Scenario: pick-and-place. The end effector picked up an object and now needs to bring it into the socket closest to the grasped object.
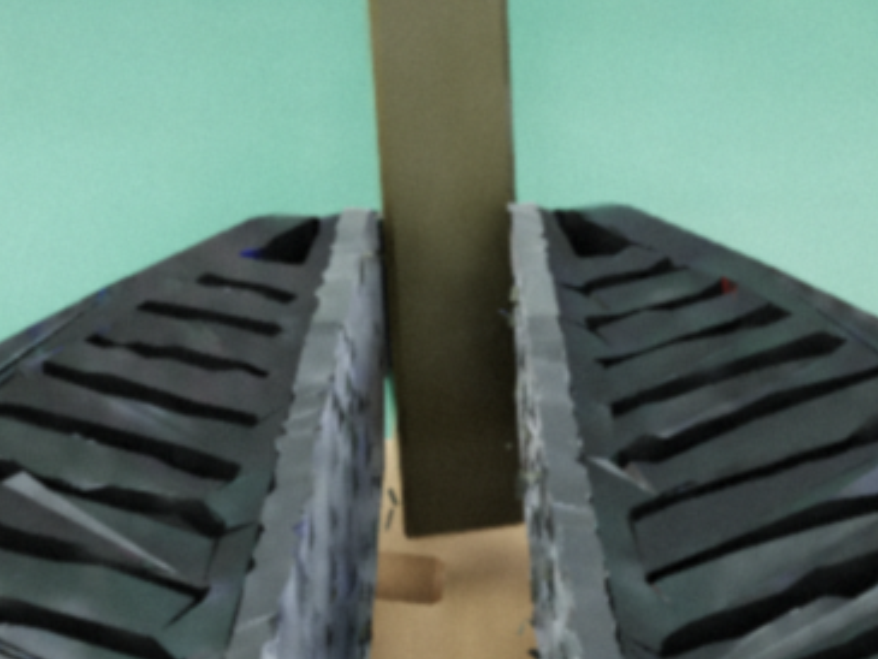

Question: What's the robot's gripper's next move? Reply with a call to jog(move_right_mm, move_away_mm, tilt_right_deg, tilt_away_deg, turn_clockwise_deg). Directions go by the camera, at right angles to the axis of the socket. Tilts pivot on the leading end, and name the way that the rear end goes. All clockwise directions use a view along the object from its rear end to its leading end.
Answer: jog(-4.0, -0.8, 9, 2, 12)

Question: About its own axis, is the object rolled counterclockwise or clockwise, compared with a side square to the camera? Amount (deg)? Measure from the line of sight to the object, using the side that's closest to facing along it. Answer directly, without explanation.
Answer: counterclockwise, 8 degrees

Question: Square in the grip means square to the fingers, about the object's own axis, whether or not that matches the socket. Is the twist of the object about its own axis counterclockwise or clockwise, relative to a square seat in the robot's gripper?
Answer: counterclockwise
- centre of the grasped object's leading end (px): (463, 518)
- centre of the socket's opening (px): (372, 574)
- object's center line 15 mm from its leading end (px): (447, 229)
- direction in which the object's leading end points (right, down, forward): [0.04, 0.94, 0.35]
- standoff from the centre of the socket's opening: 3.1 mm
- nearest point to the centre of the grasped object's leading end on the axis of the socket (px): (377, 517)
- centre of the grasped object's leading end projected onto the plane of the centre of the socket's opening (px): (456, 573)
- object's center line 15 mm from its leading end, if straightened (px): (496, 227)
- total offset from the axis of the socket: 4.1 mm
